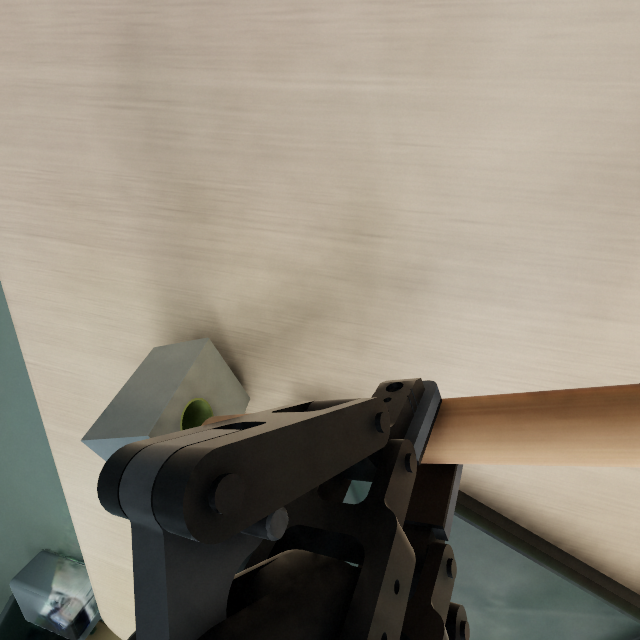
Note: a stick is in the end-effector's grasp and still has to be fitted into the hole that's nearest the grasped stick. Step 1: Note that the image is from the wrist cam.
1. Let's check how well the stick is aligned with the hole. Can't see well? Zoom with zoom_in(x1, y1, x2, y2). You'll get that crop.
zoom_in(160, 360, 300, 500)
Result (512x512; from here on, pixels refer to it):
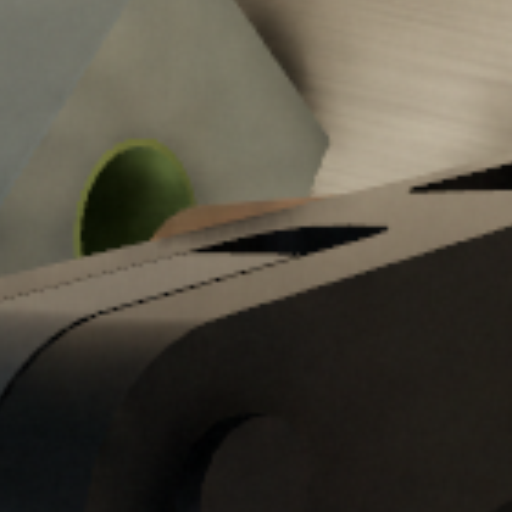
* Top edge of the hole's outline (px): (142, 146)
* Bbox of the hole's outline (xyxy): [81, 146, 192, 315]
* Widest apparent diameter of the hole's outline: 169 px
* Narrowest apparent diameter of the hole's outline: 110 px
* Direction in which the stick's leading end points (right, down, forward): [-0.83, 0.20, 0.52]
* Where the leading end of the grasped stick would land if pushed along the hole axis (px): (162, 284)
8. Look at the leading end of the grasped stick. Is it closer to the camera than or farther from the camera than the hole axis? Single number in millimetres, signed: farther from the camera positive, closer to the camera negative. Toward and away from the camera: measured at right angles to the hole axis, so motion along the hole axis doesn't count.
+5.6
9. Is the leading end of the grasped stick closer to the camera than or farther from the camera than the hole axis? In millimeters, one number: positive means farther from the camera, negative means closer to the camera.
+5.6
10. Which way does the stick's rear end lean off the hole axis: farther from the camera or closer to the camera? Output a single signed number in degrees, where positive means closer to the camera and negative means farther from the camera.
+12
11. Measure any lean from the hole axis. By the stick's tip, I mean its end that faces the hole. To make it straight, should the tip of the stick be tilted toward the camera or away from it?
The tip should be tilted 12° toward the camera.
